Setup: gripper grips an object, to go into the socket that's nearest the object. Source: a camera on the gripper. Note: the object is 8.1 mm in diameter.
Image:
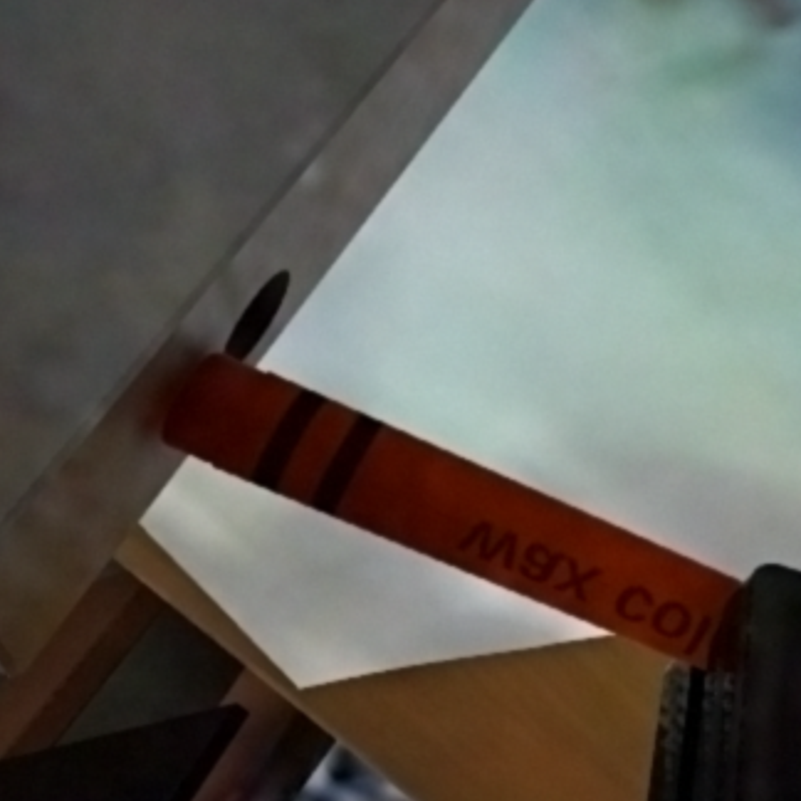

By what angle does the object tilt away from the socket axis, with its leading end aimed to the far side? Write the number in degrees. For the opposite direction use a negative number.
-2

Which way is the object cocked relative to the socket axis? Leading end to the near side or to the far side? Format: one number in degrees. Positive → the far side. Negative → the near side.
-2

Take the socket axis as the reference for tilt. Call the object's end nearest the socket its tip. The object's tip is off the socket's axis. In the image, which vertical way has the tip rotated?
Down

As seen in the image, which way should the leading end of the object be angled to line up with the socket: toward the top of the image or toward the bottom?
top

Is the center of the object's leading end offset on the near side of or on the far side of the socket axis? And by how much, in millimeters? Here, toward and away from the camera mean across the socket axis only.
Near side, 7 mm
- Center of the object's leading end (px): (187,395)
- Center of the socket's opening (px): (255,321)
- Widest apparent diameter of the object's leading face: 108 px
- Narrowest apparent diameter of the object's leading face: 22 px
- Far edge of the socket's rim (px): (267,329)
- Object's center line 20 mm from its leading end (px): (445,506)
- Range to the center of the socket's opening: 11.1 cm
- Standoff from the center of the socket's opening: 0 mm
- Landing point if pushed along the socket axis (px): (182,392)
